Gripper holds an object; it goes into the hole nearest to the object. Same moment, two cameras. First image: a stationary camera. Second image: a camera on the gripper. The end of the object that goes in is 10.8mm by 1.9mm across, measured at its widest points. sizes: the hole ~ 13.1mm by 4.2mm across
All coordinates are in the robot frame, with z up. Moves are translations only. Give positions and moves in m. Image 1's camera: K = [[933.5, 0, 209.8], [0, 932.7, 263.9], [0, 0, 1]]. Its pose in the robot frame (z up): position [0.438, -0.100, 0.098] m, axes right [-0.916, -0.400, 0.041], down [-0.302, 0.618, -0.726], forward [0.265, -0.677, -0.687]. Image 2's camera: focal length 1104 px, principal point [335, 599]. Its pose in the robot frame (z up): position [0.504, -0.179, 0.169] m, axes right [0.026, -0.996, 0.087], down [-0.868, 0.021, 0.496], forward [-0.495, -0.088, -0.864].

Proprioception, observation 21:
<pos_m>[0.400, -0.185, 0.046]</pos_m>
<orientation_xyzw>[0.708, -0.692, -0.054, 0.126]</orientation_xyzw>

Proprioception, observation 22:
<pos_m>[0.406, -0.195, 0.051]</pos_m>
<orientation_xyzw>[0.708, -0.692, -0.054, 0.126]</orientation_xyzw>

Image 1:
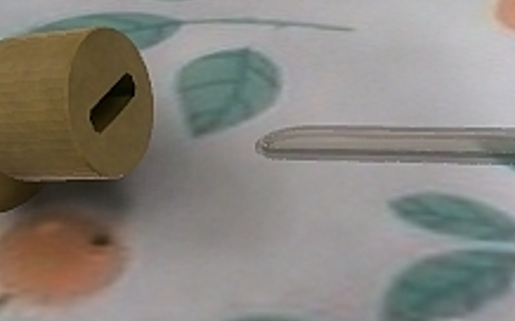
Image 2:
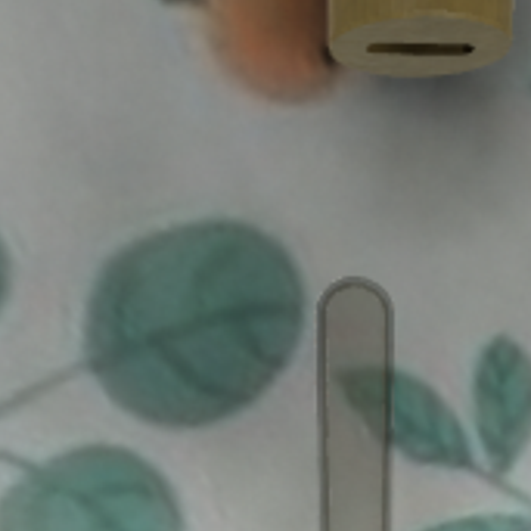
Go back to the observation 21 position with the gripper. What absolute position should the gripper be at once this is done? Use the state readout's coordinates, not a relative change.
[0.400, -0.185, 0.046]
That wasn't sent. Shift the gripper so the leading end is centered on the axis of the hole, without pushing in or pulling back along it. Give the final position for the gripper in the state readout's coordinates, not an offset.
[0.407, -0.203, 0.054]
